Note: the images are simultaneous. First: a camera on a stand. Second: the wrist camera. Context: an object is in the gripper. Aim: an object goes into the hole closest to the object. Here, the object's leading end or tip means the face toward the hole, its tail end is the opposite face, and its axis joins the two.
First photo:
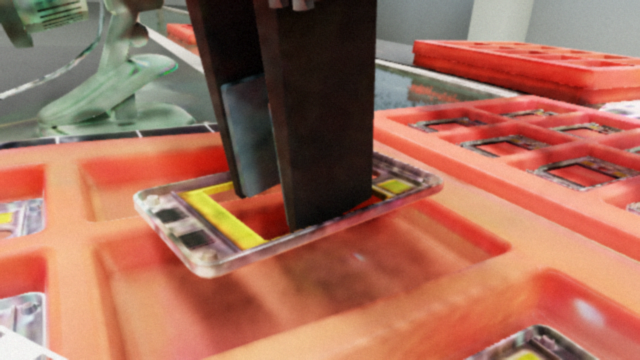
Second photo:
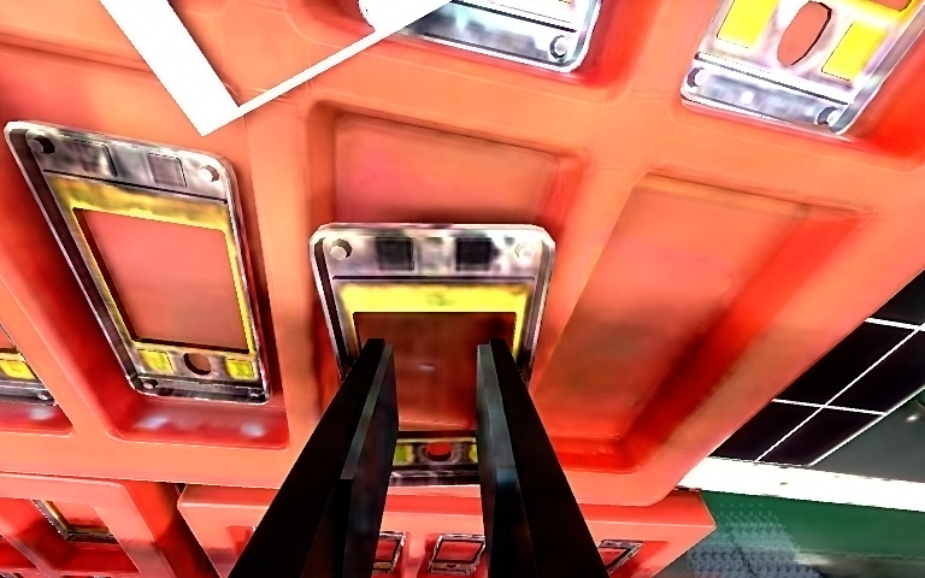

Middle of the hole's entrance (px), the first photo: (309, 245)
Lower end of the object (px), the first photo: (301, 198)
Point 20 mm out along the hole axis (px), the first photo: (312, 191)
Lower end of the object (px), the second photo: (437, 382)
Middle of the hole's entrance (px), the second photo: (419, 345)
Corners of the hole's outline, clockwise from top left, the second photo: (296, 94), (593, 153), (477, 462), (323, 451)
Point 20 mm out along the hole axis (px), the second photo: (414, 397)
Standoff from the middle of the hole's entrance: 14.7 mm
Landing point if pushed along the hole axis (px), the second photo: (439, 346)
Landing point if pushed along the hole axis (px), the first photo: (300, 236)

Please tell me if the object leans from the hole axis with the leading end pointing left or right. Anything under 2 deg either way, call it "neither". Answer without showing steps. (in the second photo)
neither

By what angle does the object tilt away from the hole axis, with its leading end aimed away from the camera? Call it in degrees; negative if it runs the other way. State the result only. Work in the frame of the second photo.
0

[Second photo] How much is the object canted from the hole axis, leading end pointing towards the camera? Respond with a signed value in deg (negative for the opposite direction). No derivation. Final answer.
0

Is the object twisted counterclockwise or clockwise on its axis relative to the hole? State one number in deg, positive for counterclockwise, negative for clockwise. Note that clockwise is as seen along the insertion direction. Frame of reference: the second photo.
9

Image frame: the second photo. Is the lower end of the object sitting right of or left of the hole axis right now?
Right

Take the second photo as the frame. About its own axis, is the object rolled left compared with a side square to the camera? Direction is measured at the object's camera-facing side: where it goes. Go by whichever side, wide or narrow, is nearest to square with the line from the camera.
Yes
